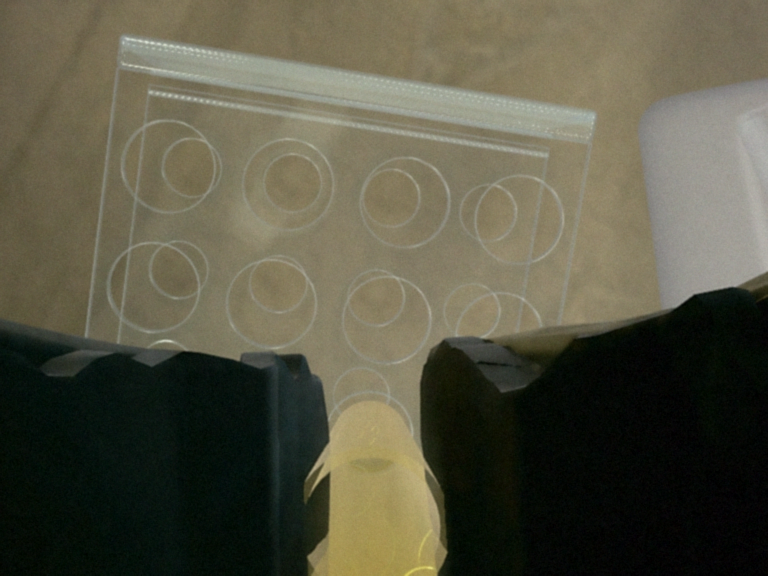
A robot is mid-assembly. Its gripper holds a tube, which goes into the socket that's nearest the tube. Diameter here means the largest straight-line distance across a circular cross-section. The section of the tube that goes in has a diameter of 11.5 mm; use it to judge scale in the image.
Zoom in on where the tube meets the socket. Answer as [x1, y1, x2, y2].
[230, 276, 530, 576]
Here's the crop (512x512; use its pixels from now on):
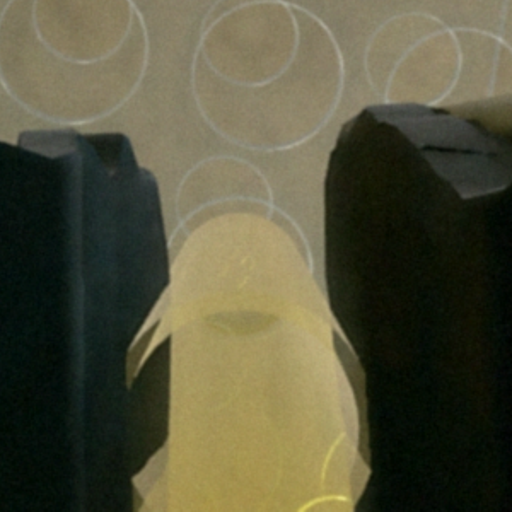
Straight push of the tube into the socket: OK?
Not yet. Swing the tube's tail end 11° away from the viewer, pivoting on its leading end. Move the tube 0.7 mm away from the viewer. Then slide it straight in.
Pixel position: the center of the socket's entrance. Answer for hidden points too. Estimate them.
(237, 271)
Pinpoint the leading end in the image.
(239, 273)
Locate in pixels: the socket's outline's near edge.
(223, 201)
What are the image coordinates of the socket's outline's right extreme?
(309, 256)
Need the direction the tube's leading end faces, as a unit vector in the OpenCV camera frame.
[-0.02, 0.07, 1.00]
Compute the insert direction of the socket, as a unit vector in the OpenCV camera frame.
[-0.07, -0.12, 0.99]
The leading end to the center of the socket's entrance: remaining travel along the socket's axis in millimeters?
3.0 mm
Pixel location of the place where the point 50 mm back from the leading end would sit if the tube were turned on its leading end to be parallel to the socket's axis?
(286, 507)
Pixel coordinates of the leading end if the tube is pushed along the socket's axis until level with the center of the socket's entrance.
(237, 264)
